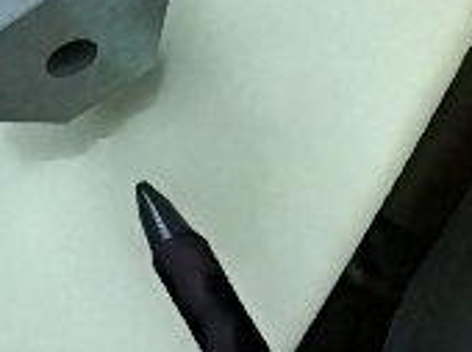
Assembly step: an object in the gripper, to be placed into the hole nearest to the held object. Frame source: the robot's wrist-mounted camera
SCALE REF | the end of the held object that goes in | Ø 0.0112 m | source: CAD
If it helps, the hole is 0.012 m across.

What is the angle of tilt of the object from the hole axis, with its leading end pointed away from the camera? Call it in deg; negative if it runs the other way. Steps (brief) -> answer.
If it were straight, the object would be seen about 66° from end-on
It's seen about 64° from end-on
Its back end leans 66 - 64 = 2° toward the camera, so its leading end points away from the camera
Answer: +2
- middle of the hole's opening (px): [71, 58]
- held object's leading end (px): [140, 184]
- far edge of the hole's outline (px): [79, 72]
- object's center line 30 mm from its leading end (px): [214, 316]
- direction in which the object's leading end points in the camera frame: [-0.46, -0.76, 0.45]
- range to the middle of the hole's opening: 16.4 cm
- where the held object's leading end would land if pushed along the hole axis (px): [76, 62]
